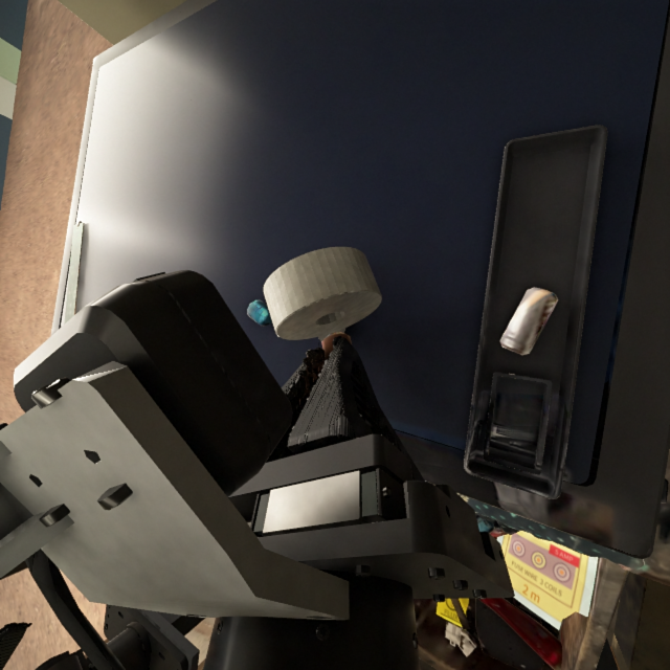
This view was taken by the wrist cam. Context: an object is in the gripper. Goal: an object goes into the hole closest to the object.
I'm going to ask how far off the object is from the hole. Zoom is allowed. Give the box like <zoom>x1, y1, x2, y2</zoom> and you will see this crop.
<zoom>260, 270, 370, 380</zoom>
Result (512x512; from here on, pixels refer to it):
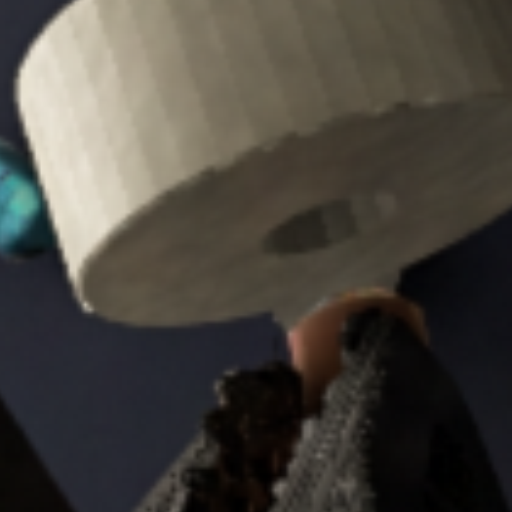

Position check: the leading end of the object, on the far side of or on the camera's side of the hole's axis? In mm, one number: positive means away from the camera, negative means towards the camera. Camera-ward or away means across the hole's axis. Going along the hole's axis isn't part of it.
+2.5

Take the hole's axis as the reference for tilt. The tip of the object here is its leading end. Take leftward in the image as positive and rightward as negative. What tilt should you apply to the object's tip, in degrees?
6°

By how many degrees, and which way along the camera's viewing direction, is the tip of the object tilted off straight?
9° away from the camera

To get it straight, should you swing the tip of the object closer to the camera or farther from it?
closer

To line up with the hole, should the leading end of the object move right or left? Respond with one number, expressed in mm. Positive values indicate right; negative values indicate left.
+0.8
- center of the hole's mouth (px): [329, 225]
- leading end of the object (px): [352, 308]
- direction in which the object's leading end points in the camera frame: [-0.20, -0.90, 0.39]
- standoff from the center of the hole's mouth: 10.1 mm
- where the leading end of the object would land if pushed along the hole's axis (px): [325, 233]
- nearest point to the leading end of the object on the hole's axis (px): [356, 302]
